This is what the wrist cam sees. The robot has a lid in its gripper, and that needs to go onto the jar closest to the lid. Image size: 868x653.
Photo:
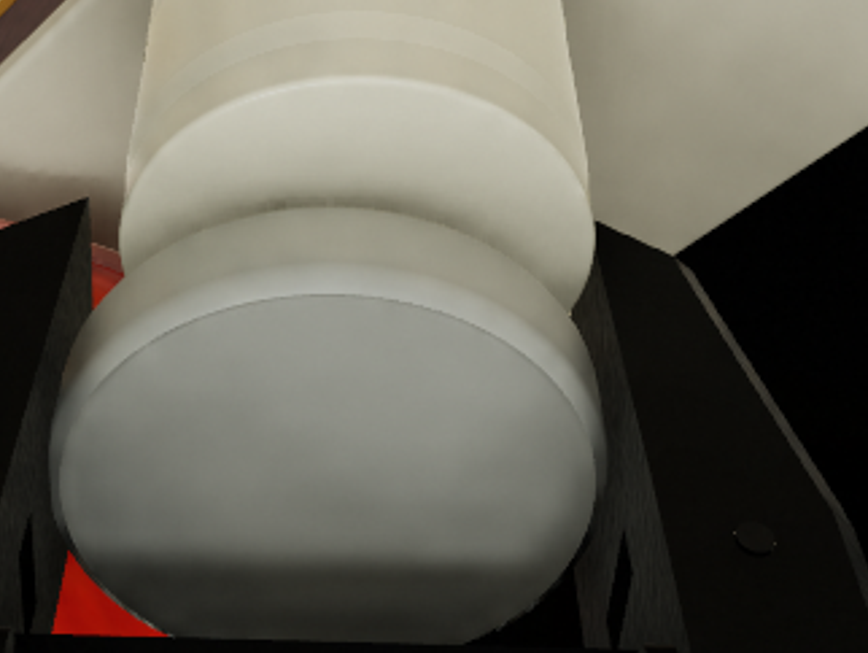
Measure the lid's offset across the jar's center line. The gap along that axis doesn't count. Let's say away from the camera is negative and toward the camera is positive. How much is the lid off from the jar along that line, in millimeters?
-12.7 mm

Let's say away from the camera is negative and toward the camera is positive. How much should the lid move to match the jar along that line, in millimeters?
+12.7 mm

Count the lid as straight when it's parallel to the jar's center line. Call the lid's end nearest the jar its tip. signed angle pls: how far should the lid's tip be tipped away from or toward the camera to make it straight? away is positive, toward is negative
-7.6°

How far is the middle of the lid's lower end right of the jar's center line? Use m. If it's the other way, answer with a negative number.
-0.0021

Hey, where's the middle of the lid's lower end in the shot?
[330, 415]

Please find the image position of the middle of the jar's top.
[357, 258]

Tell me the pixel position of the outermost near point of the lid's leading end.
[331, 202]

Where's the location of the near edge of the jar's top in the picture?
[360, 77]

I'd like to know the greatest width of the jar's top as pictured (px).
474 px

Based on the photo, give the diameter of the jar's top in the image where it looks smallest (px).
322 px

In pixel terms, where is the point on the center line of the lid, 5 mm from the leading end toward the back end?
[329, 461]

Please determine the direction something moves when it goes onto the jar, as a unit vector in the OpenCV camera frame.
[-0.02, -0.60, 0.80]

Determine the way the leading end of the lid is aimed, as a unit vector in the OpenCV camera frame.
[-0.02, -0.49, 0.87]

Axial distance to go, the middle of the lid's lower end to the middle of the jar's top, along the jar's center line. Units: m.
0.0060 m

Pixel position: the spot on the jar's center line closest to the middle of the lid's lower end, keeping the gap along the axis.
[357, 315]

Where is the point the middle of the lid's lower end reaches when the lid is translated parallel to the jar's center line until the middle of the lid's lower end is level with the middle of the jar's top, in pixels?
[331, 357]
